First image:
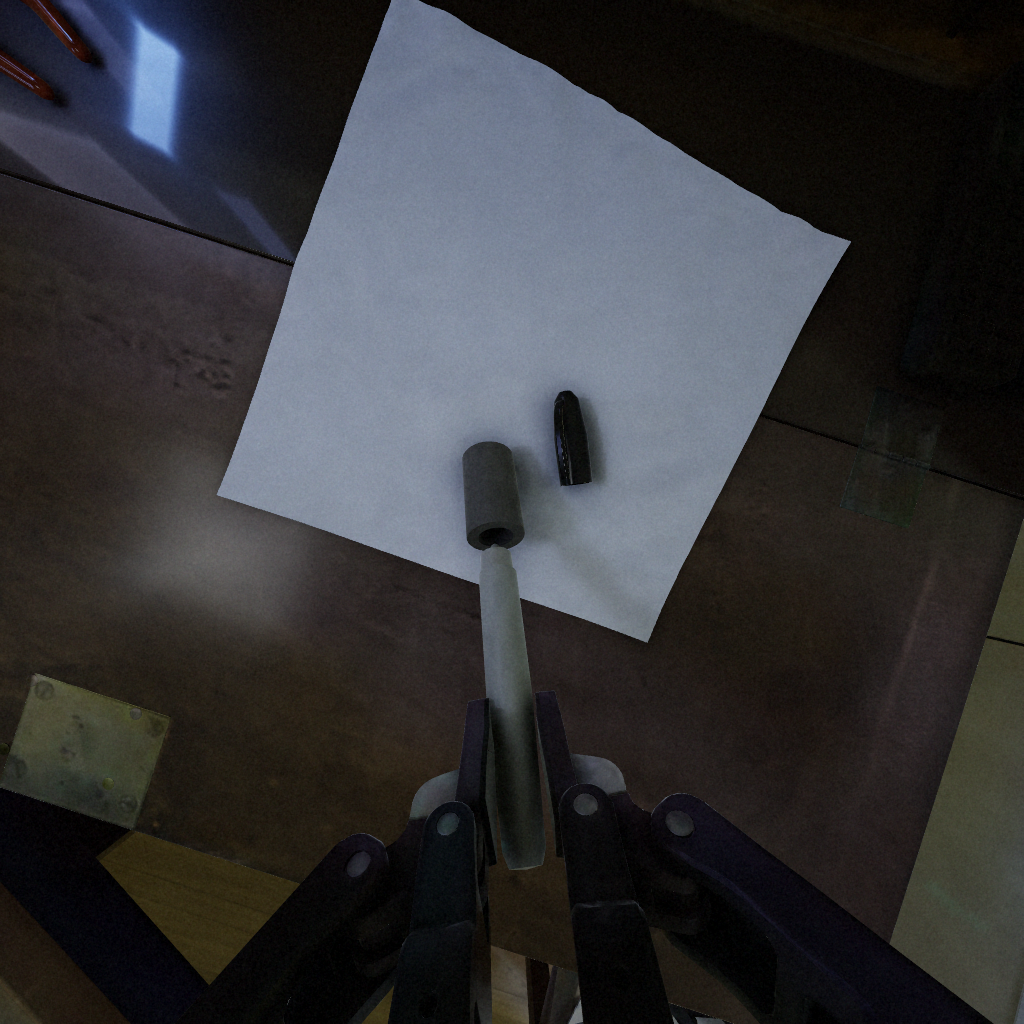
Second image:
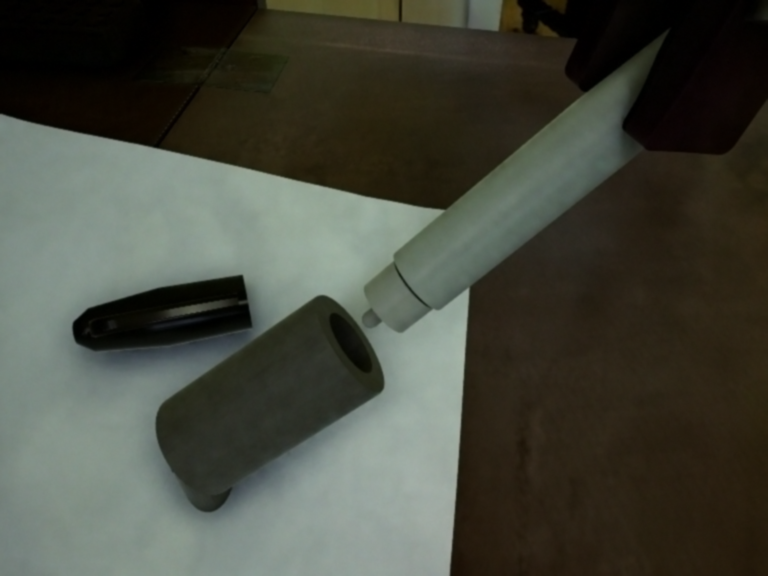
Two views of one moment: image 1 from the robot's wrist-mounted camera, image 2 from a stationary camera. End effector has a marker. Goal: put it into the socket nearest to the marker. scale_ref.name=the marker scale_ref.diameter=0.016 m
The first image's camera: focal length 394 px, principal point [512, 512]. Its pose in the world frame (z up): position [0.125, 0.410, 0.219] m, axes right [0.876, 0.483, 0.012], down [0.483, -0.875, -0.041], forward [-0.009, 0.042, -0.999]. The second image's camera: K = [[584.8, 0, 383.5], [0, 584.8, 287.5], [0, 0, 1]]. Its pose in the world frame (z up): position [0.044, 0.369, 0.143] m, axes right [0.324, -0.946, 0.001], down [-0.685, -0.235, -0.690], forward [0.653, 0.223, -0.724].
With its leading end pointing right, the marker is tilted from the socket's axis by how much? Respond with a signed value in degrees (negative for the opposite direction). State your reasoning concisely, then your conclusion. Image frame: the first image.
Leading end at [494, 544]
50 mm back along its center line: [504, 653]
If it were straight, that would be at [506, 659]
The difference has a component of 1.1 px left
At about 2.7 px/mm, that's 1.1 / 2.7 = 0.4 mm
Its rear end leans asin(0.4 / 50) = 0° that way
So: 0
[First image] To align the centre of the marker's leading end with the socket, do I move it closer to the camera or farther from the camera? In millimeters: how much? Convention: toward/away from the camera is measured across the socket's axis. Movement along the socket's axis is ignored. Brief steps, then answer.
The first image: leading end at [494, 544], socket at [496, 537]
The second image: leading end at [364, 324], socket at [351, 342]
Let g be the gap along the axis, d the offset away from the first image's camera, and s the offset to the right in the first image
s ≈ -0.9 mm
In the first image it looks 3.2 mm out along the axis: 0.86 g + 0.51 d = 3.2
In the second image it looks -1.8 mm across the axis (down is positive): 0.67 d - 0.75 s = -1.8
Solving: g = 5.9 mm, d = -3.7 mm
So: 3.7 mm farther
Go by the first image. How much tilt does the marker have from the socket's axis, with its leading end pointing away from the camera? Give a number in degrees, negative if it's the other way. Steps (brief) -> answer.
Leading end at [494, 544]
50 mm back along its center line: [504, 653]
If it were straight, that would be at [506, 659]
The difference has a component of 4.8 px closer to the camera
At about 0.71 px/mm, that's 4.8 / 0.71 = 6.8 mm
Its rear end leans asin(6.8 / 50) = 8° that way, so its leading end points farther from the camera
So: 8
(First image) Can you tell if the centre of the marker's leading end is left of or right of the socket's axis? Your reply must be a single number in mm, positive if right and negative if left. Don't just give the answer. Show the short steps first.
Leading end at [494, 544], socket at [496, 537]
Gap along the axis ≈ 6.0 mm
Pushed straight in, it lands at [493, 533]
Its miss has a component of 1.9 px left
Scale that way ≈ 2.17 px/mm
Offset = 1.9 / 2.17 = 0.9 mm
So: -0.9
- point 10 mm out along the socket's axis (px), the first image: [498, 556]
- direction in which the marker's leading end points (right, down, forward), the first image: [-0.10, -0.74, 0.67]
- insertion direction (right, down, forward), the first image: [-0.11, -0.82, 0.56]
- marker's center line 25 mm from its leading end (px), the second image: [448, 256]
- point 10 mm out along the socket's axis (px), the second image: [385, 319]
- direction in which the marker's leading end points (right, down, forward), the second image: [-0.74, 0.60, 0.31]
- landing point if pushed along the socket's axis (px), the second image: [343, 338]
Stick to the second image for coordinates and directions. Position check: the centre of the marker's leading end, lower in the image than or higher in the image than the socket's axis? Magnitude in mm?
1.8 mm higher
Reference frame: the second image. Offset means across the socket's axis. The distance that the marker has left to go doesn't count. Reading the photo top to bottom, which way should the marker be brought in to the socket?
Toward the bottom
